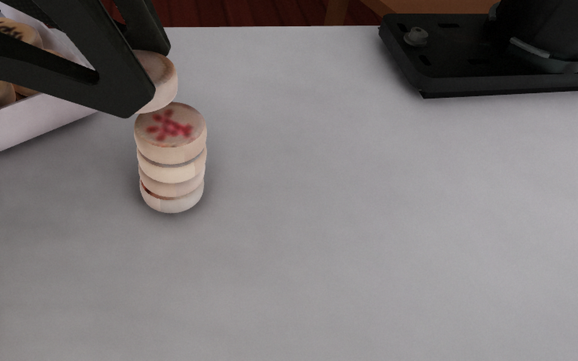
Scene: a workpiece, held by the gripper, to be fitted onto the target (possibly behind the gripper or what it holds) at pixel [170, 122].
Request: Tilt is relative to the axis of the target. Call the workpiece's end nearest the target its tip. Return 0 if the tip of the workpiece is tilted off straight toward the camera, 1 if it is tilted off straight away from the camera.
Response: 0
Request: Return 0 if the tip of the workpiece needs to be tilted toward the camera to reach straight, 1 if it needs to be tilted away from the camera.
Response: 1
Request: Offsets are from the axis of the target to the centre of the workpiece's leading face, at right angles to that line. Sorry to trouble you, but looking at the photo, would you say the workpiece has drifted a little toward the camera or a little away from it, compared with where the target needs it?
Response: away
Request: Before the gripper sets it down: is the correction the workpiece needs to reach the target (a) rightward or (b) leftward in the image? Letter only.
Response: a
